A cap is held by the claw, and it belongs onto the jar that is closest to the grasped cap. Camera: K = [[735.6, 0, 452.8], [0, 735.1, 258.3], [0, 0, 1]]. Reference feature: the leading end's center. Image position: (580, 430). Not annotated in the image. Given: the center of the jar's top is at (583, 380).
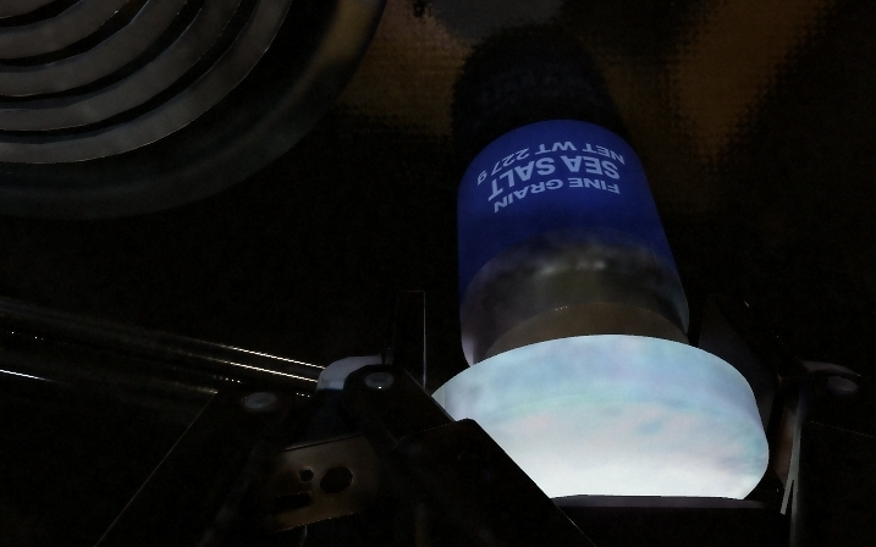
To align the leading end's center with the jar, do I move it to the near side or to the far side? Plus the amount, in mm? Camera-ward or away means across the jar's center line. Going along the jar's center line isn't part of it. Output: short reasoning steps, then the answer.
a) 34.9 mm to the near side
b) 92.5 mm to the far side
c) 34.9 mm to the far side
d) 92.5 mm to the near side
Leading end at (580, 430), jar at (583, 380)
Gap along the axis ≈ 39.3 mm
Pushed straight on, it lands at (554, 292)
Its miss has a component of 91.8 px to the near side
Scale that way ≈ 2.63 px/mm
Offset = 91.8 / 2.63 = 34.9 mm
=> c
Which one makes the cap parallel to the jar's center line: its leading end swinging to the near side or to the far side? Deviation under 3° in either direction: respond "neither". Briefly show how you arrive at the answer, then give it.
Leading end at (580, 430)
10 mm back along its center line: (587, 478)
If it were straight, that would be at (589, 475)
The difference has a component of 3.3 px to the far side
At about 2.88 px/mm, that's 3.3 / 2.88 = 1.1 mm
Its back end leans asin(1.1 / 10) = 6° that way, so its leading end points to the near side
=> Far side
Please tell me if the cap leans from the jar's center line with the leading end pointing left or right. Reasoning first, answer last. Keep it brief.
Leading end at (580, 430)
10 mm back along its center line: (587, 478)
If it were straight, that would be at (589, 475)
The difference has a component of 1.9 px left
At about 5.38 px/mm, that's 1.9 / 5.38 = 0.4 mm
Its back end leans asin(0.4 / 10) = 2° that way, so its leading end points right
=> Right
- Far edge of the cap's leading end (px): (595, 498)
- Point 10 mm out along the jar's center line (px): (589, 411)
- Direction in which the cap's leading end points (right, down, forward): [-0.02, -0.75, 0.66]
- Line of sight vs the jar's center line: 52°
